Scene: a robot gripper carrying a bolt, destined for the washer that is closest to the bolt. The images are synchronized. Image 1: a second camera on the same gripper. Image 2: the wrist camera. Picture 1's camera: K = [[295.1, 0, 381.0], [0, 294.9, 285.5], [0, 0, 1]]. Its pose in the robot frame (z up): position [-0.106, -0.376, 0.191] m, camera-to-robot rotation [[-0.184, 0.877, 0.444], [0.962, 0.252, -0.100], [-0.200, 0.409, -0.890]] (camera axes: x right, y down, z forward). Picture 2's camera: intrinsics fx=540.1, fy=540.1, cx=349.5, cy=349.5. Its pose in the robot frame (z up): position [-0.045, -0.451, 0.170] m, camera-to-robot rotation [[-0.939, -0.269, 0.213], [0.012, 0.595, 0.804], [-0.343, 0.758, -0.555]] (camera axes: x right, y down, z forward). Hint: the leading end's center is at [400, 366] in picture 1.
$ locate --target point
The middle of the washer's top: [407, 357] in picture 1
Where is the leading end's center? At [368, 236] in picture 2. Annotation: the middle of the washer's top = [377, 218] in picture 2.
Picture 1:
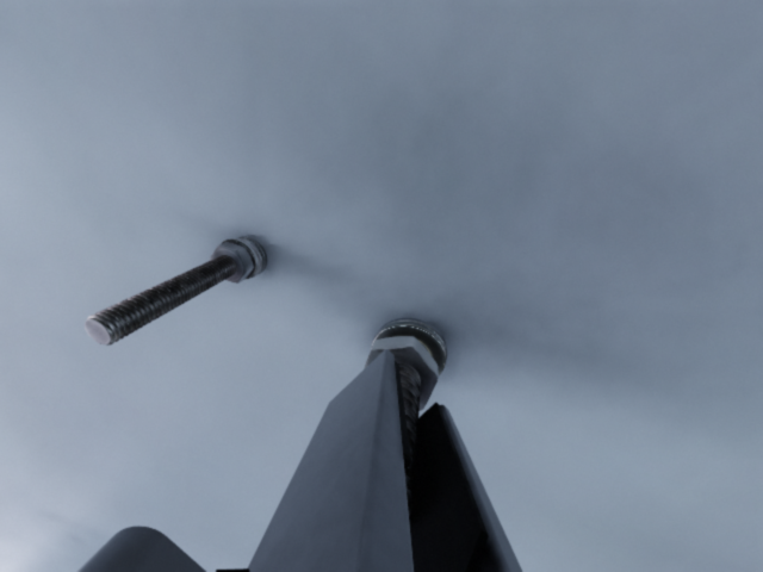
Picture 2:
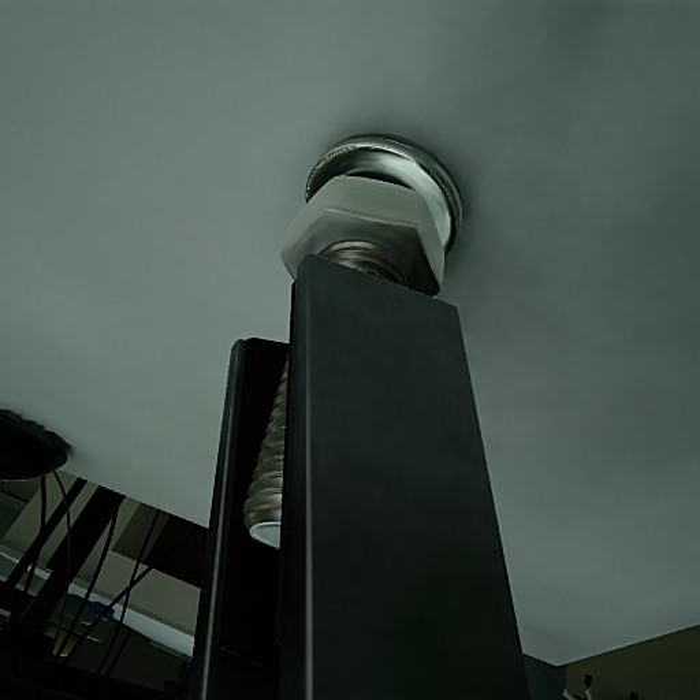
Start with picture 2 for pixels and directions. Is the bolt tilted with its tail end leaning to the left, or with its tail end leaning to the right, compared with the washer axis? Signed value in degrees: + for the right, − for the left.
10
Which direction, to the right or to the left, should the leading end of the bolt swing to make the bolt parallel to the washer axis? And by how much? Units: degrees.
10° right
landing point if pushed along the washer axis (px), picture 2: [381, 211]
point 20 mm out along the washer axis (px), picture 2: [347, 278]
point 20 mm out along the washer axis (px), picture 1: [401, 387]
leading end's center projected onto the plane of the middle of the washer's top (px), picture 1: [402, 354]
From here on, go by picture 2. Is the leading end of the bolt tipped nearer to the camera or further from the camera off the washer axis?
further
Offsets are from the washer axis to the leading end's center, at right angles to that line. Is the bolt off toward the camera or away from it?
toward
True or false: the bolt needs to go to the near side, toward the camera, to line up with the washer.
False
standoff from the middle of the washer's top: 9 mm
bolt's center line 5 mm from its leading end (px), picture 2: [365, 252]
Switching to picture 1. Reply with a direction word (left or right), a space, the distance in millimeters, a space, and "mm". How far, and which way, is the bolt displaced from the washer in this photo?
left 2 mm
